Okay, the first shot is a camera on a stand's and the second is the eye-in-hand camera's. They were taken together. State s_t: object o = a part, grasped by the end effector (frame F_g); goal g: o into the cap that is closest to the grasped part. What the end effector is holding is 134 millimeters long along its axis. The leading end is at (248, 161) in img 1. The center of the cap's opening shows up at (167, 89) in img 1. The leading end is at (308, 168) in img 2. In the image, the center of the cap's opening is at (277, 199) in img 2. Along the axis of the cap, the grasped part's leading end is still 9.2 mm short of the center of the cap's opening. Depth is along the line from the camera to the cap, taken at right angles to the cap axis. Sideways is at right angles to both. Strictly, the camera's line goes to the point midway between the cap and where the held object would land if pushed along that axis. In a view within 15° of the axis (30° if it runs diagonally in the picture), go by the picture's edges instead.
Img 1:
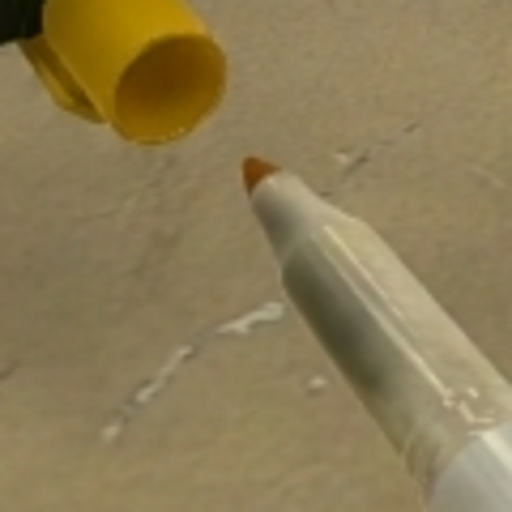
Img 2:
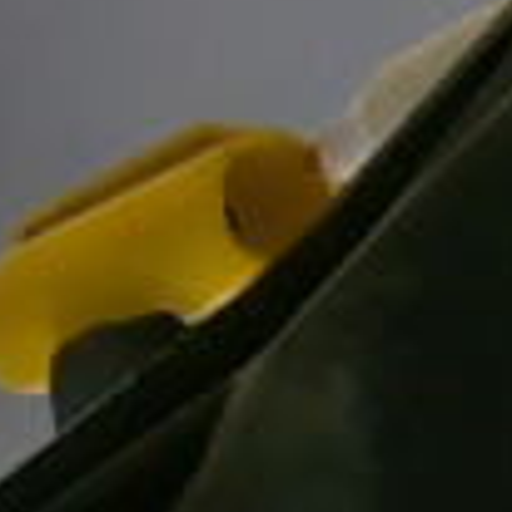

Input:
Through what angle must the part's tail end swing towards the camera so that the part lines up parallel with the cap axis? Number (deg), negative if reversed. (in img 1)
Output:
-0.2
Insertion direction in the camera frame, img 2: [-0.58, 0.34, 0.74]
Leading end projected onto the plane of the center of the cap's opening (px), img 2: (241, 202)
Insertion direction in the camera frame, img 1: [-0.40, -0.47, 0.79]
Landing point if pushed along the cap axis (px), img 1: (197, 96)
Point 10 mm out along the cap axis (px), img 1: (222, 159)
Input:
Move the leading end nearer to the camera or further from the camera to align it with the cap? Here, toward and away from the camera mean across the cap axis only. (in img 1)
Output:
Nearer
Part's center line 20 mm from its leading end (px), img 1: (378, 326)
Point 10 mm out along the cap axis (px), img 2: (350, 163)
